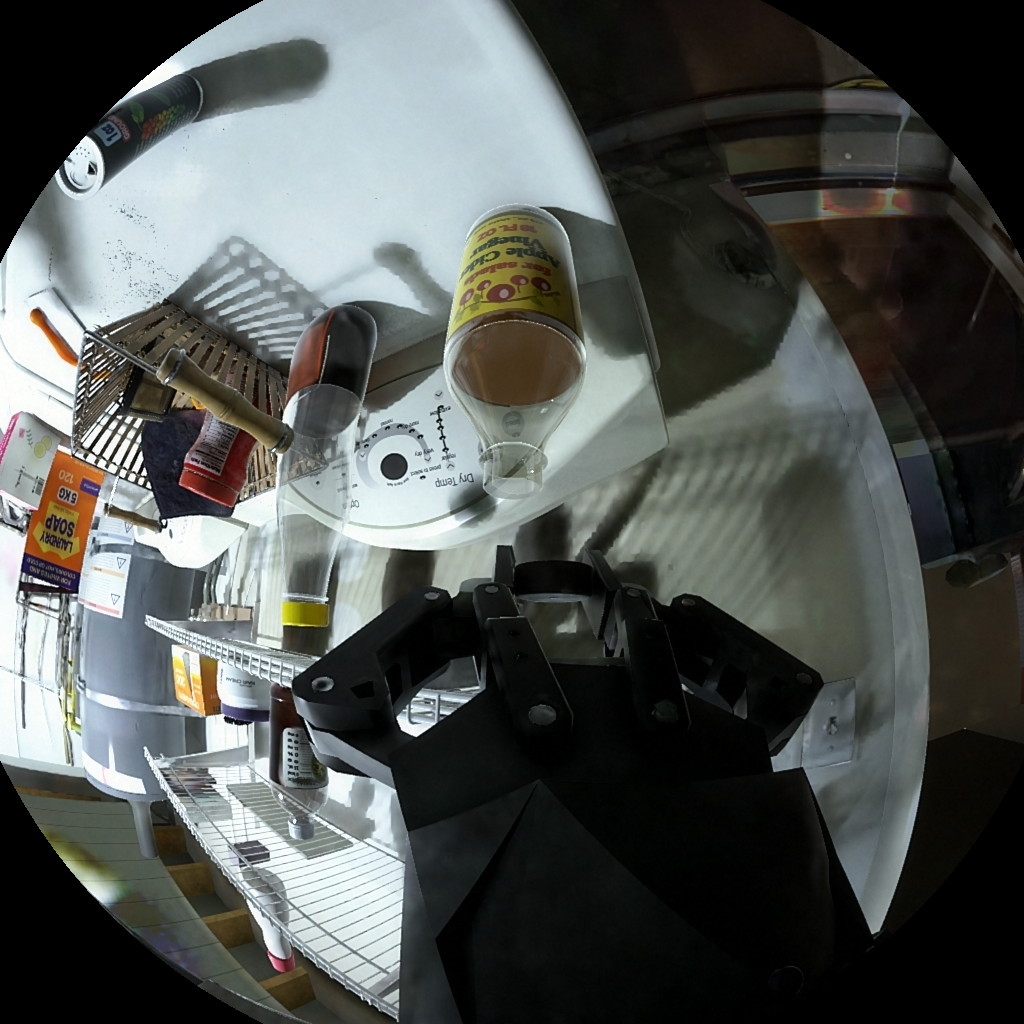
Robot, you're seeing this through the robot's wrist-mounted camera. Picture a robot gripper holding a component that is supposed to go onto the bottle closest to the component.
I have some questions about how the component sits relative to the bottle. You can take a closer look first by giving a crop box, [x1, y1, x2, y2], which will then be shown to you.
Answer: [420, 420, 660, 660]
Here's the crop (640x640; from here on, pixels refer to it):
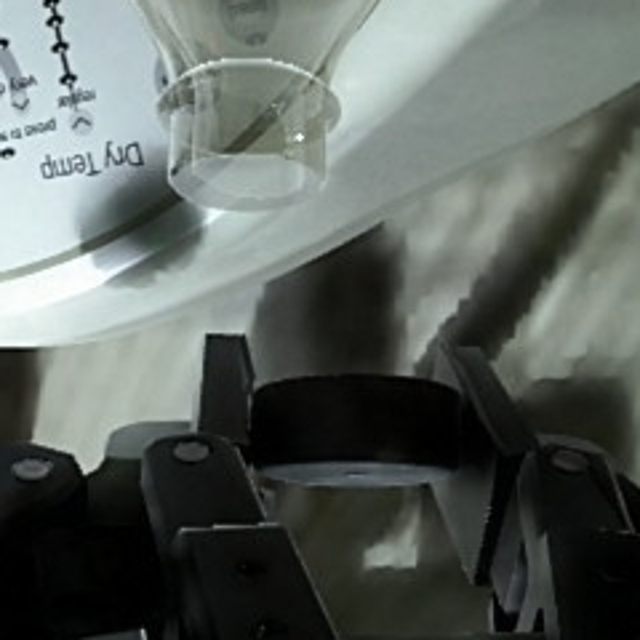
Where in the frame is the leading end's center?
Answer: (356, 395)
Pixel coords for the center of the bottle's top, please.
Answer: (247, 185)
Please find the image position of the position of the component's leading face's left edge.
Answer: (252, 393)
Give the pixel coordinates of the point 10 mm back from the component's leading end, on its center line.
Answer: (355, 463)
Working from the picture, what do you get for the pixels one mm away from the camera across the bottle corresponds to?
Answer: 2.6
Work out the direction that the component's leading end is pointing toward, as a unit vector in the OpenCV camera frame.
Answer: [0.04, -0.94, 0.34]
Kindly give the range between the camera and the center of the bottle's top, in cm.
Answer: 16.1 cm
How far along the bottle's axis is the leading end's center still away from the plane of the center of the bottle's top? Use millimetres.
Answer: 32.7 mm
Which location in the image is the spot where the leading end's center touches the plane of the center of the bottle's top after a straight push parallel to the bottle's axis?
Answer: (352, 187)
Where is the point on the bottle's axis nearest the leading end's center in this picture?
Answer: (244, 394)
